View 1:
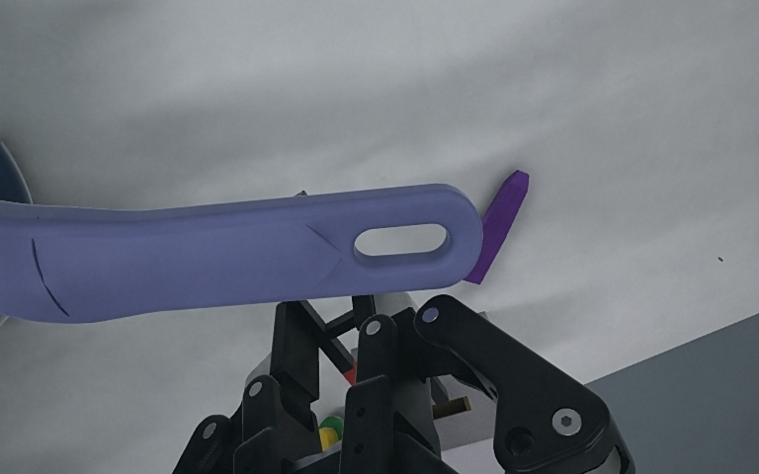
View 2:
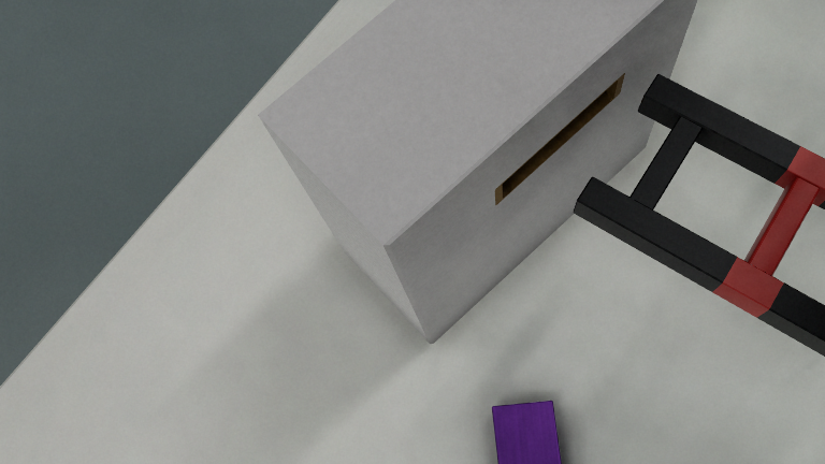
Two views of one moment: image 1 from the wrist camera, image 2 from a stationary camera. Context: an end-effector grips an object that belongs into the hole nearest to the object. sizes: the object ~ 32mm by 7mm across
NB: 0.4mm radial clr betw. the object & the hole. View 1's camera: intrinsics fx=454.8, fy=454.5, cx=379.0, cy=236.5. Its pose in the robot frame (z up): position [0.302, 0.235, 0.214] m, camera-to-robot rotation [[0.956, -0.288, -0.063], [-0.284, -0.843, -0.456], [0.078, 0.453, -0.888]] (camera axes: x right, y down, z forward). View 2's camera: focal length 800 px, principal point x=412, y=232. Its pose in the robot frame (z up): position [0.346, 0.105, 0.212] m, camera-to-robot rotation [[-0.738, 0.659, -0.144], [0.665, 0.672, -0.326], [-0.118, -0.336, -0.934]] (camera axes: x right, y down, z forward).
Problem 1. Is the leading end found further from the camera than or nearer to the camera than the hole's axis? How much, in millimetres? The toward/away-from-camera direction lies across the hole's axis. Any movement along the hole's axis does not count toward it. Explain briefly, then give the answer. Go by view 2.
View 2: leading end at x=615, y=142, hole at x=560, y=139
View 1: leading end at x=417, y=409, hole at x=431, y=412
Let g be the gap along the axis, d the offset away from view 2's camera, and s the offset downward in view 2
s ≈ -6.7 mm
In view 2 it looks 8.5 mm out along the axis: 0.96 g + 0.27 d + 0.01 s = 8.5
In view 1 it looks 3.4 mm out along the axis: 0.65 g + 0.72 d + 0.22 s = 3.4
Solving: g = 9.4 mm, d = -1.7 mm
Answer: 1.7 mm nearer
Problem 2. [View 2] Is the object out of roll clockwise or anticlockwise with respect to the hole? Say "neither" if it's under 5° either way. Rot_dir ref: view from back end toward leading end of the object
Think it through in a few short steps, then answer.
Across its leading end, its midline runs from x=574, y=206 to x=654, y=81
Matched to the hole, that would run from x=574, y=207 to x=654, y=80
So it's rolled about 1° clockwise
Answer: neither
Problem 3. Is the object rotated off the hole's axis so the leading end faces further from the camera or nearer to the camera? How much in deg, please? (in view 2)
8° nearer
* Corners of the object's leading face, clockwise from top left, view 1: x=386, y=417, x=446, y=389, x=449, y=400, x=387, y=429
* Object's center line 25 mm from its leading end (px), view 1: x=389, y=374
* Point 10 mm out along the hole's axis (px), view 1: x=426, y=398
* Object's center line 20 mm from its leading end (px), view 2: x=708, y=192
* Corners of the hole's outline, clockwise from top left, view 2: x=502, y=184, x=618, y=79, x=613, y=98, x=502, y=198
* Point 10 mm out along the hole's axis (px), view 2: x=596, y=171
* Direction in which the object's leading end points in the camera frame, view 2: [-0.83, -0.51, 0.24]
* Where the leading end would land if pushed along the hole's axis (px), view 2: x=580, y=113
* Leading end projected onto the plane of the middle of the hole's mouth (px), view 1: x=422, y=423
